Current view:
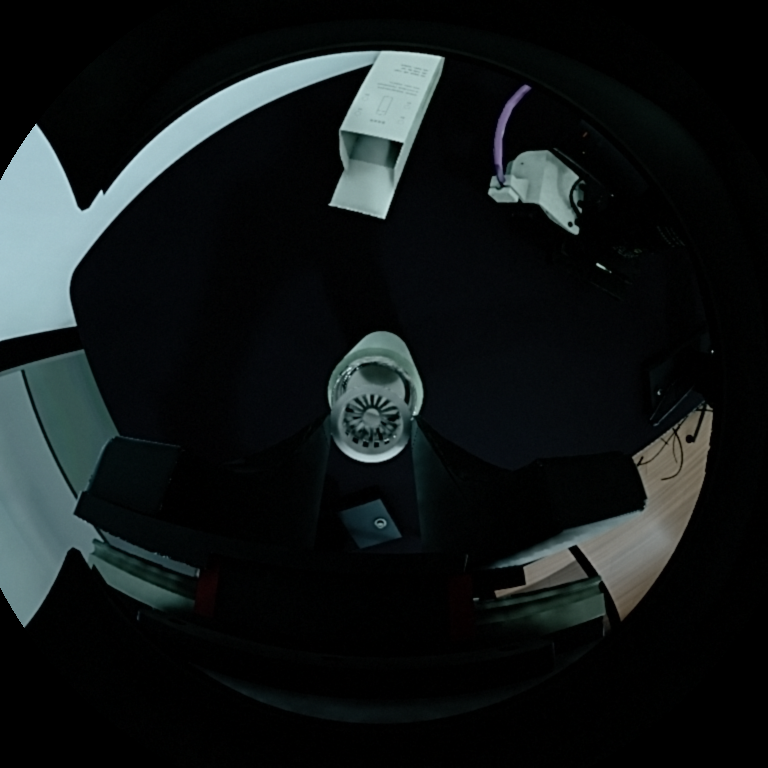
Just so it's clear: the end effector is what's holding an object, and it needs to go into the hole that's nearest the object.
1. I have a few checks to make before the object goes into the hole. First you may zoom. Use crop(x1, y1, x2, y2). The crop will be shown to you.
crop(310, 320, 470, 480)
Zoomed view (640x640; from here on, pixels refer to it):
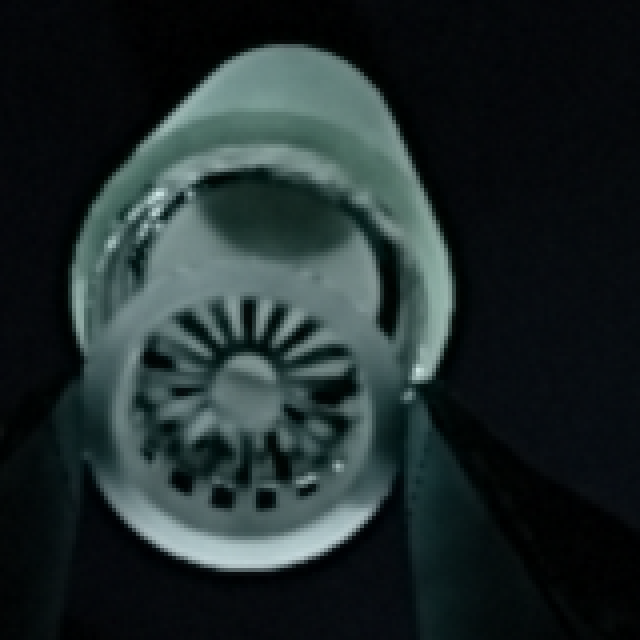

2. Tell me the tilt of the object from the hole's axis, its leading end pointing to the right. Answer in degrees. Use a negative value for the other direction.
-1

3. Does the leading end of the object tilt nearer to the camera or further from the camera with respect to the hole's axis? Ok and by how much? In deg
1° further

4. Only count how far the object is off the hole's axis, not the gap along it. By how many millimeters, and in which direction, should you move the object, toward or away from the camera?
4.8 mm toward the camera

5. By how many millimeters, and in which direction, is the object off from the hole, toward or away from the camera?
4.8 mm away from the camera

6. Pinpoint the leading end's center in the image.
(247, 379)

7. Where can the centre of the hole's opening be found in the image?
(253, 332)

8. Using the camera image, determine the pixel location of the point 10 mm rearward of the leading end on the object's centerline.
(244, 403)

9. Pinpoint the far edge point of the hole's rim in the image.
(226, 480)

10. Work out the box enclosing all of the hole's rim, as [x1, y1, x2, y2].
[91, 170, 417, 481]

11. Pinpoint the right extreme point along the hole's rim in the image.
(416, 362)

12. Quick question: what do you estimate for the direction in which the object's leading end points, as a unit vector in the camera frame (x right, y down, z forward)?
[0.00, -0.23, 0.97]

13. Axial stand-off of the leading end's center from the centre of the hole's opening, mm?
6.5 mm

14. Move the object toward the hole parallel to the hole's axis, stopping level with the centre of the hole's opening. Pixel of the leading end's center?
(250, 363)

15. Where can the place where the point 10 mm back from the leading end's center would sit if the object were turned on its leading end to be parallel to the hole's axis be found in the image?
(243, 404)
